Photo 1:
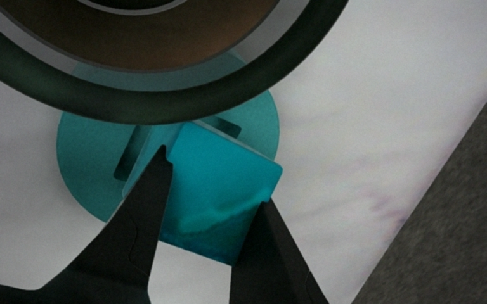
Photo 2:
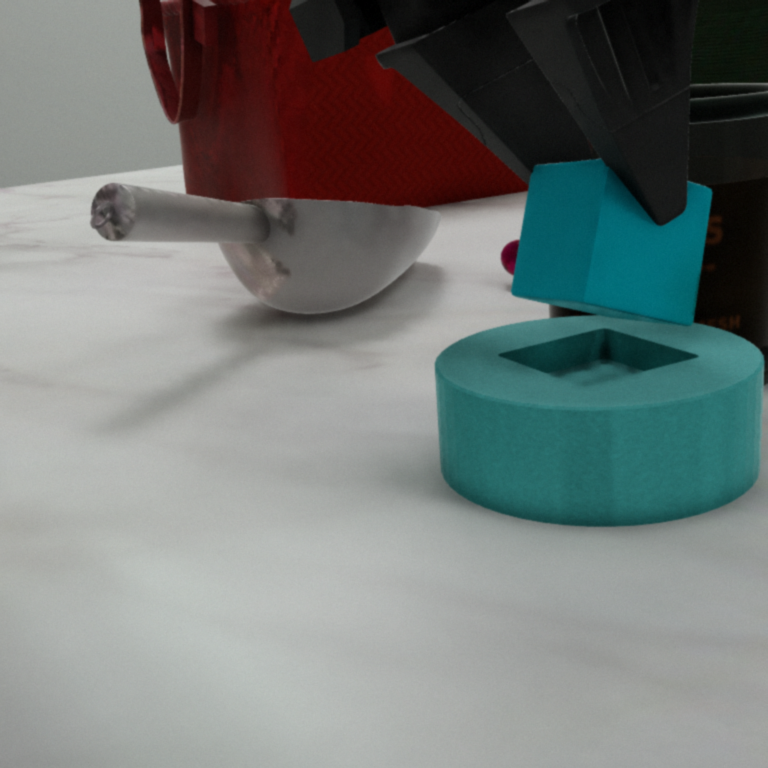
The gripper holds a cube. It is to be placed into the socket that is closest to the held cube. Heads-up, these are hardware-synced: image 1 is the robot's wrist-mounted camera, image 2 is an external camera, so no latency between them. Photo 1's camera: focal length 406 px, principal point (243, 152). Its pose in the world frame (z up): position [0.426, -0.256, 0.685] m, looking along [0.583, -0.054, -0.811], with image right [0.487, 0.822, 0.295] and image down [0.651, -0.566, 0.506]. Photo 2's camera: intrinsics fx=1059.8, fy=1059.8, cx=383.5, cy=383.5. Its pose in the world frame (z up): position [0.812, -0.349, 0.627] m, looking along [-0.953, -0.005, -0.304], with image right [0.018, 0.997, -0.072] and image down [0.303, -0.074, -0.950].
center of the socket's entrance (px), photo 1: (177, 151)
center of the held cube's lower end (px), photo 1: (184, 167)
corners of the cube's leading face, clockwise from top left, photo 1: (163, 101), (246, 144), (204, 227), (116, 192)
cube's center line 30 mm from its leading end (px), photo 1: (206, 185)
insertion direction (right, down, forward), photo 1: [-0.30, -0.51, 0.81]
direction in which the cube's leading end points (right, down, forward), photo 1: [-0.37, -0.17, 0.91]
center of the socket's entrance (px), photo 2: (594, 354)
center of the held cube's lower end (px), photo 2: (597, 311)
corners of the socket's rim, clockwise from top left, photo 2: (493, 353), (605, 327), (702, 356), (582, 387)
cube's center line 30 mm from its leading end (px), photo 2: (617, 208)
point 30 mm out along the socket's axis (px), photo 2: (593, 254)
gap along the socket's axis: 13.3 mm
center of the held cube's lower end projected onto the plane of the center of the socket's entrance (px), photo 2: (597, 354)
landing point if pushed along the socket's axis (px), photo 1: (179, 150)
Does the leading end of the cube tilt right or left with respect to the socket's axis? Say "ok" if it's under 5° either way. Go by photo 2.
left
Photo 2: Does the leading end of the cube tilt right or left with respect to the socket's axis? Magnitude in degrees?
left, 12°
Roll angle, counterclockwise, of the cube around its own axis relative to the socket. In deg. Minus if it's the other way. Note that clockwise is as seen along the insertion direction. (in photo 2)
-4
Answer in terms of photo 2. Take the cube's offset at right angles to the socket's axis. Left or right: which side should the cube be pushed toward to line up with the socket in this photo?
left
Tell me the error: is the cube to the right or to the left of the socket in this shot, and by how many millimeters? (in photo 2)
To the right, 1.0 millimeters
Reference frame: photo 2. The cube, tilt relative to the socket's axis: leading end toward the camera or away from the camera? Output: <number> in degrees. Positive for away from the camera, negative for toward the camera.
-17
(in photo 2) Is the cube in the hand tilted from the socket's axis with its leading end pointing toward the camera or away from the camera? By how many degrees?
toward, 17°
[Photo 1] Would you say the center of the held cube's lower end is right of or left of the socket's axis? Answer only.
right
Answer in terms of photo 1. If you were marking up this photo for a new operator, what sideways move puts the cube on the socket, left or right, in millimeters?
Left, 1.0 mm
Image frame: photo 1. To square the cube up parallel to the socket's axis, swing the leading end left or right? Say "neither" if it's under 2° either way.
right
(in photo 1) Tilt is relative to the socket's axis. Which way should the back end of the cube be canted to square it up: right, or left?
It should be canted left.
